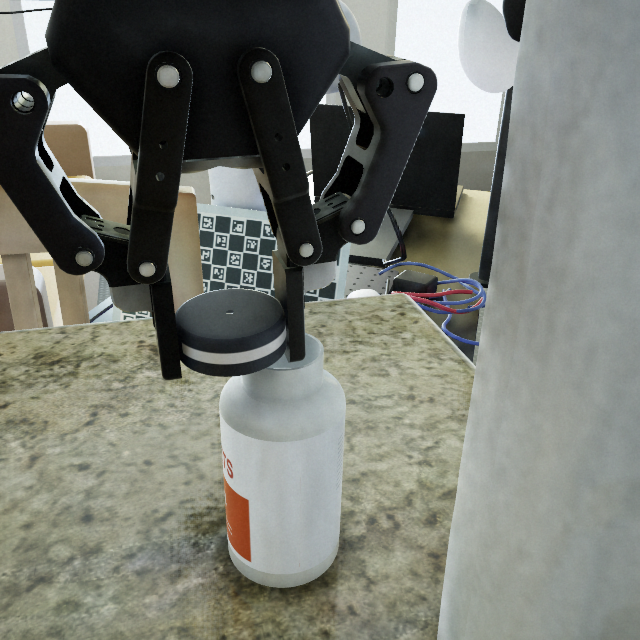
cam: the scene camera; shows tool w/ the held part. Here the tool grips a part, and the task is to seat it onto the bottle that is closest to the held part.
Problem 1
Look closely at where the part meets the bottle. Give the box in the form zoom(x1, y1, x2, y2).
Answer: zoom(60, 220, 390, 550)
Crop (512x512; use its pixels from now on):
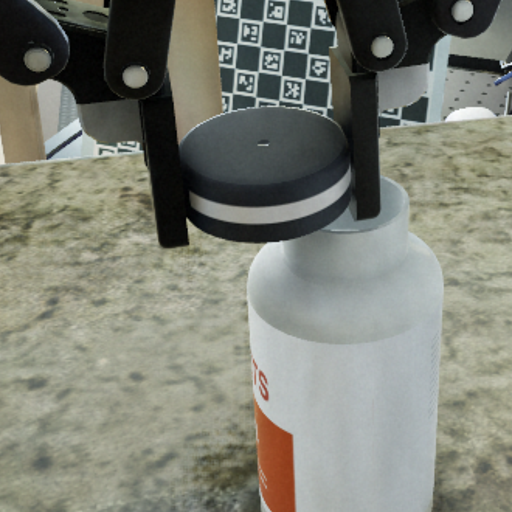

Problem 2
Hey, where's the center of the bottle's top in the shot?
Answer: (345, 199)

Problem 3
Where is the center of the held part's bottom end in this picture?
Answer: (267, 196)

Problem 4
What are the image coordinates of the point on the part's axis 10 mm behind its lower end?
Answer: (264, 159)

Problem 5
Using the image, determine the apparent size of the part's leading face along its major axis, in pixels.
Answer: 170

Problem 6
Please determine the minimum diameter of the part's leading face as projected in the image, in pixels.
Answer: 89

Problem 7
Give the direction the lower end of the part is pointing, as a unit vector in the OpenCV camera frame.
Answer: [0.00, 0.87, 0.49]

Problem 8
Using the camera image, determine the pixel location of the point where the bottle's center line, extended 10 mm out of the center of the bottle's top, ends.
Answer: (345, 164)

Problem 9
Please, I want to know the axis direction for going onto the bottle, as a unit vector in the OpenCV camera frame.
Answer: [-0.02, 0.89, 0.46]

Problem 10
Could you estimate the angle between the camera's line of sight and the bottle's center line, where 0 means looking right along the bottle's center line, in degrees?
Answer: 60

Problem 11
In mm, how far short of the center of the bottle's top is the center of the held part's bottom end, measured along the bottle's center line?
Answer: 5.5 mm

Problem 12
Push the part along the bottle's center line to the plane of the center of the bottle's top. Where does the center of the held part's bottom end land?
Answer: (268, 216)

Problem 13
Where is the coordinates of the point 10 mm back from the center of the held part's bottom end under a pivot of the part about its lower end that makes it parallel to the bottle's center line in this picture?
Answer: (266, 158)

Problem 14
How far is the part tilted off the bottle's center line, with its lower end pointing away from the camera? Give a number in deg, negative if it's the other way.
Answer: 2

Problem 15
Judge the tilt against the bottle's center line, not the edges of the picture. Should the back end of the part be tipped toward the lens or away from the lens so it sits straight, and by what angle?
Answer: Away from the lens, 2°

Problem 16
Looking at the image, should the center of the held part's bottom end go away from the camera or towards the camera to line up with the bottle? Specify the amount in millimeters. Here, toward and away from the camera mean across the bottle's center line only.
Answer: 6.8 mm away

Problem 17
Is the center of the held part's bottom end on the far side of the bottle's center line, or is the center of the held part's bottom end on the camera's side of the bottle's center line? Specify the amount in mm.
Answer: 6.8 mm to the camera's side

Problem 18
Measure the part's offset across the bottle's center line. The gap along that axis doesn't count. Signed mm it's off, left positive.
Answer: 18.6 mm

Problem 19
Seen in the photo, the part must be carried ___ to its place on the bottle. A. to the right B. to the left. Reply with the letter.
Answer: A
